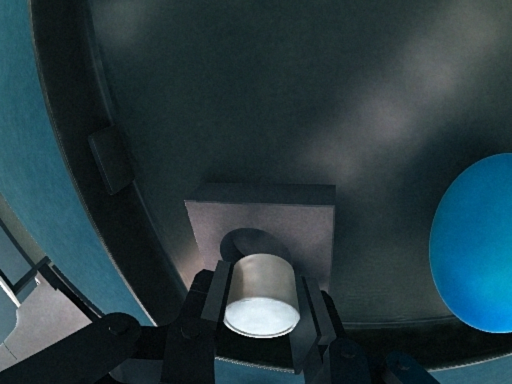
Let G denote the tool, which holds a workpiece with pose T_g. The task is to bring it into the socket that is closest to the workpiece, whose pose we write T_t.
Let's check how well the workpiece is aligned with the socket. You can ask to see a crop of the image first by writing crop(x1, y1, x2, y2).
crop(160, 200, 320, 360)
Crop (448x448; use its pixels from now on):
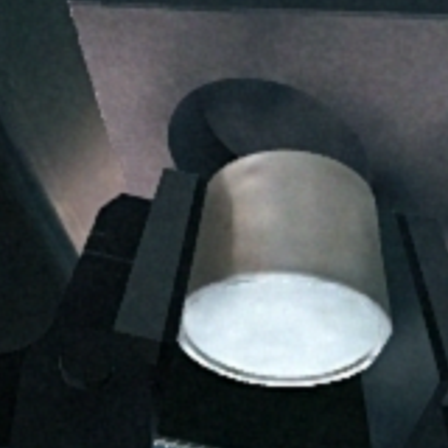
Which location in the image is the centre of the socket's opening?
(265, 163)
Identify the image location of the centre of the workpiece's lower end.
(288, 210)
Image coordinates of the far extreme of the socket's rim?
(243, 224)
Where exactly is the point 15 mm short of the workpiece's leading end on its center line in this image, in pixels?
(284, 286)
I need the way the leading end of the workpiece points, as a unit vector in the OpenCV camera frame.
[0.06, -0.49, 0.87]
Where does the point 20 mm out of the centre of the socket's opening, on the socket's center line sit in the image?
(225, 255)
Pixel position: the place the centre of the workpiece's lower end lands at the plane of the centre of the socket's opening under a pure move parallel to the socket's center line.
(297, 185)
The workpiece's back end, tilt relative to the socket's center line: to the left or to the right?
right
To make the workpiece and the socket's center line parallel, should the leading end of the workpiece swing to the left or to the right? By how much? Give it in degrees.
13 degrees right
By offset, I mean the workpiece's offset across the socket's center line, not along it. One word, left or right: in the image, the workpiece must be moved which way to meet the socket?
left
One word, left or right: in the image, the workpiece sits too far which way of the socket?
right
